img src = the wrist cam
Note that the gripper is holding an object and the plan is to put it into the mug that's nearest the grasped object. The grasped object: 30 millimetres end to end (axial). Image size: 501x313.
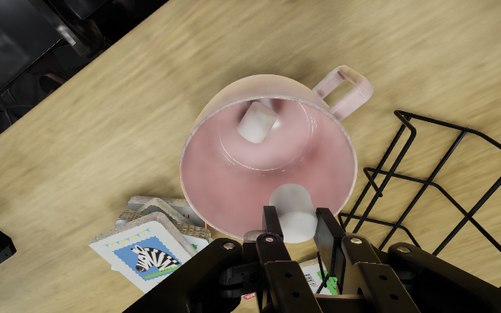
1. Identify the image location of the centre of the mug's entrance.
[267, 178]
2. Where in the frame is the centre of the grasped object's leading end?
[288, 197]
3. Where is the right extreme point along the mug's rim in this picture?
[353, 168]
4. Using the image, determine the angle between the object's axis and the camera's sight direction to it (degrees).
41°
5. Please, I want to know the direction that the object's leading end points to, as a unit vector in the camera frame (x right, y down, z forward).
[-0.02, -0.52, 0.86]
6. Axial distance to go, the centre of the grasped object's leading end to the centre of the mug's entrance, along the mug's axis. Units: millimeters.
14.8 mm
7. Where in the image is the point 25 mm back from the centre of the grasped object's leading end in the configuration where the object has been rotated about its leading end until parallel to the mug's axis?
[293, 223]
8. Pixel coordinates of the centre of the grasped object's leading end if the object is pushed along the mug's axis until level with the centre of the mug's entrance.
[286, 184]
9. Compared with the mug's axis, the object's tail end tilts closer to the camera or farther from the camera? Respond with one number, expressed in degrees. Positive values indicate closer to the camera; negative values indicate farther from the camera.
-1
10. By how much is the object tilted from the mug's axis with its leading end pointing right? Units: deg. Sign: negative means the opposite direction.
-2
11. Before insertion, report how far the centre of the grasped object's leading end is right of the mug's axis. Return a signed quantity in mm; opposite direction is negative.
13.5
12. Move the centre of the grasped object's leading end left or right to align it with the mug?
Left
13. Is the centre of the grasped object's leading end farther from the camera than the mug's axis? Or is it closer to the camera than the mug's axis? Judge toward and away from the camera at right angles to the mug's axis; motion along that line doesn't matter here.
Farther
